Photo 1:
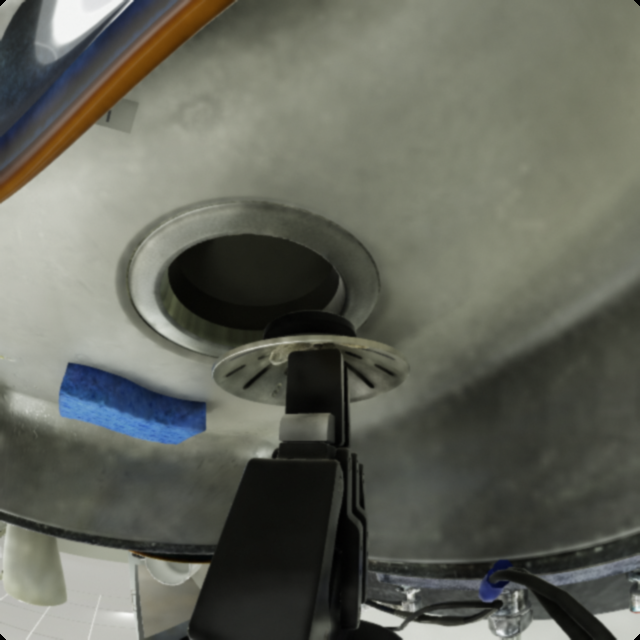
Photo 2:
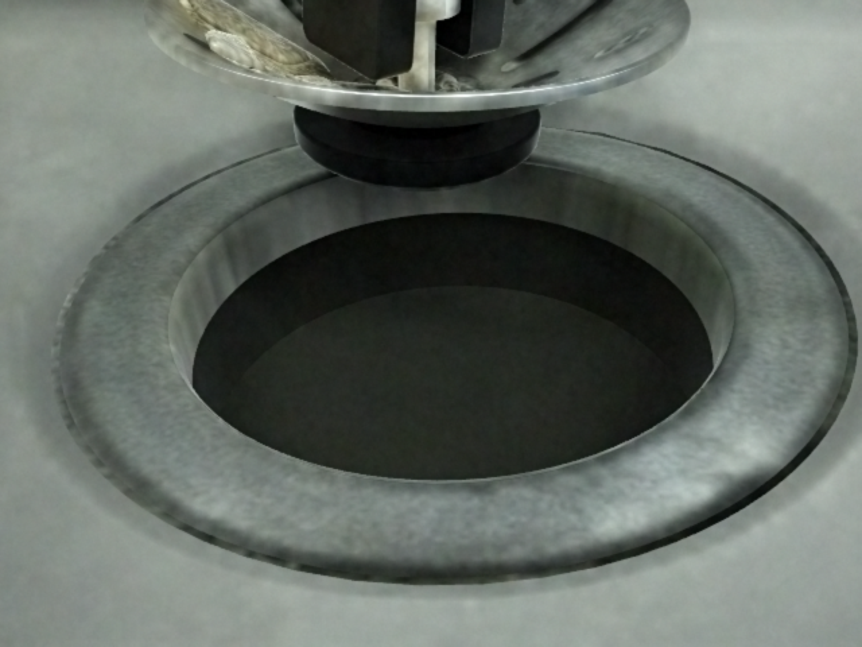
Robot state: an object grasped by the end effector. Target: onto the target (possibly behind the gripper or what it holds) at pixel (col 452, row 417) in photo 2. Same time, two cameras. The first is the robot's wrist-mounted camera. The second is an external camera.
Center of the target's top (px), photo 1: (254, 258)
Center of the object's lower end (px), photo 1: (309, 329)
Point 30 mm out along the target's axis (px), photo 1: (252, 306)
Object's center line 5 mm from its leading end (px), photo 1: (309, 339)
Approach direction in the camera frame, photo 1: [-0.08, -0.84, 0.53]
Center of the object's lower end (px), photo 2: (417, 145)
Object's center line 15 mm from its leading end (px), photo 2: (418, 61)
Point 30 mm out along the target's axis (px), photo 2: (447, 274)
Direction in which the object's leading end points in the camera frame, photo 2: [-0.02, 0.80, 0.60]
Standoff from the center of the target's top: 40.0 mm
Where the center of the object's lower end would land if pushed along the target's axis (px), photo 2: (427, 330)
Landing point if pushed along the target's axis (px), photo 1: (304, 264)
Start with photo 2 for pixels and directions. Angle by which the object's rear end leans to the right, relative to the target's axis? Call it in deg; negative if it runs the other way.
3.6
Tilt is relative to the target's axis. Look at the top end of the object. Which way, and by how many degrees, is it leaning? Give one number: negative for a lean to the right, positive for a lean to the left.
-3.6°
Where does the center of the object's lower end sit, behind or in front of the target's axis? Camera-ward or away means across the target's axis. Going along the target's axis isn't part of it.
Behind
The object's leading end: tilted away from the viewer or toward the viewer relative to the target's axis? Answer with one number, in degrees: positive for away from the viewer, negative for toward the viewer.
1.3
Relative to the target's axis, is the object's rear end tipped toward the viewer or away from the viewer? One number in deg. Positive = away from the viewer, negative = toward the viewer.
-1.3
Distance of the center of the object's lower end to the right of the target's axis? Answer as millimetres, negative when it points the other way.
-4.0
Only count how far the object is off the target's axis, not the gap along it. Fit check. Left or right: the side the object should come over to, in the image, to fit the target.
Right
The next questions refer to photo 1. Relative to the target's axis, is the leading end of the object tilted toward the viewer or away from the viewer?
Toward
